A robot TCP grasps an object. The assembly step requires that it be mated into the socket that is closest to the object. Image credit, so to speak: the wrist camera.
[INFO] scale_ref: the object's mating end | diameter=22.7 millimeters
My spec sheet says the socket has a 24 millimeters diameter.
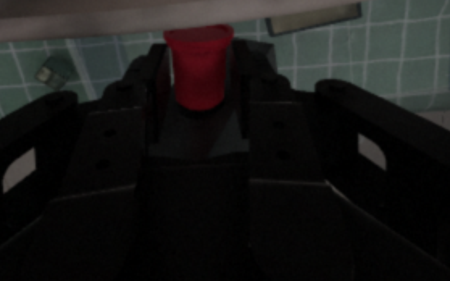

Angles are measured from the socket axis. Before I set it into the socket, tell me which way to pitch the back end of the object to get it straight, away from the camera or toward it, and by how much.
Toward the camera by 13.3°
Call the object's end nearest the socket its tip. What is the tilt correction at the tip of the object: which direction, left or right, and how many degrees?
Right, 11.5°
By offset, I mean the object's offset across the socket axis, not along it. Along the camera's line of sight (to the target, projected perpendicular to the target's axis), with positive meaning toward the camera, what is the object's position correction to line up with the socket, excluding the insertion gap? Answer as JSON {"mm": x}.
{"mm": -6.8}
